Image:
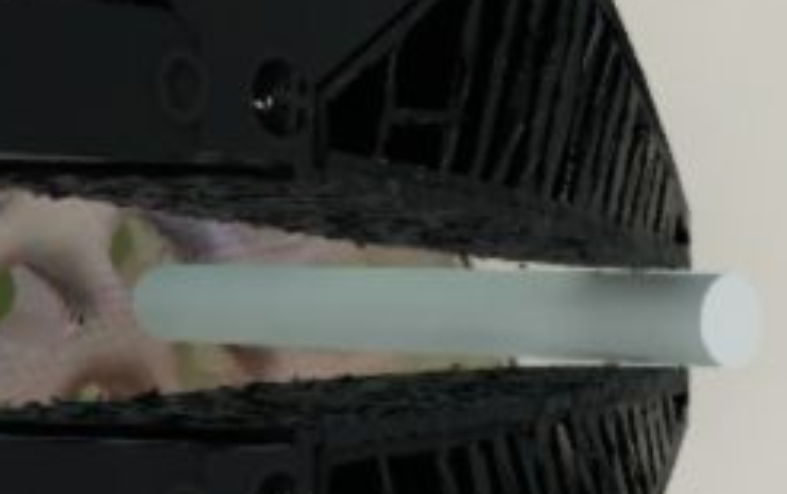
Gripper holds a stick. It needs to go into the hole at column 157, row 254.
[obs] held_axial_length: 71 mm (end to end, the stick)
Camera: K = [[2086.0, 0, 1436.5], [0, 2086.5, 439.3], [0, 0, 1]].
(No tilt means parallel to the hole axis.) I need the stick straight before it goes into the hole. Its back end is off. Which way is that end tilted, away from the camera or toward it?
Away from the camera.

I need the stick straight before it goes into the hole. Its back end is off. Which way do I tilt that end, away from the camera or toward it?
Toward the camera.

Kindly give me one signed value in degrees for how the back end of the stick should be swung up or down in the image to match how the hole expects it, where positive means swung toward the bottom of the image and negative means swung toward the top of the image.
+7°

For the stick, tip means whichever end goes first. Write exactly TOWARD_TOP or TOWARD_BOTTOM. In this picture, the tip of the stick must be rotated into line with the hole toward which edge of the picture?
TOWARD_TOP

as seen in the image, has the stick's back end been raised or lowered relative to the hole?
it's been raised.

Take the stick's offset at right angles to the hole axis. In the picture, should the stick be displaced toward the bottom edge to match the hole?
No
